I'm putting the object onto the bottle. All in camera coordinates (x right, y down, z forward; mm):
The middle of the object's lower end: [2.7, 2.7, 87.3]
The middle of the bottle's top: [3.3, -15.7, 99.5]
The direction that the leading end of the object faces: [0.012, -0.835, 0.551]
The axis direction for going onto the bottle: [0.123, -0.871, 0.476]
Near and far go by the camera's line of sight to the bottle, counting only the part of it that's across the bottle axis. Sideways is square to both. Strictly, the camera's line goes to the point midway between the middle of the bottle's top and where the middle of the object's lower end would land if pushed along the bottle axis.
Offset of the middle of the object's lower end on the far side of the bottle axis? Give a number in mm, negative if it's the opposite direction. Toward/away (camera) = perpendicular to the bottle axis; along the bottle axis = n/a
-2.0

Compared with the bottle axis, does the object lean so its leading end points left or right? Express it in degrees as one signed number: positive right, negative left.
-6

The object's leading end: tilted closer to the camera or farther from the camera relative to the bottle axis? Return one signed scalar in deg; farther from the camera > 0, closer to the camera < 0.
5

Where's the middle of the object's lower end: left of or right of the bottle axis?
right
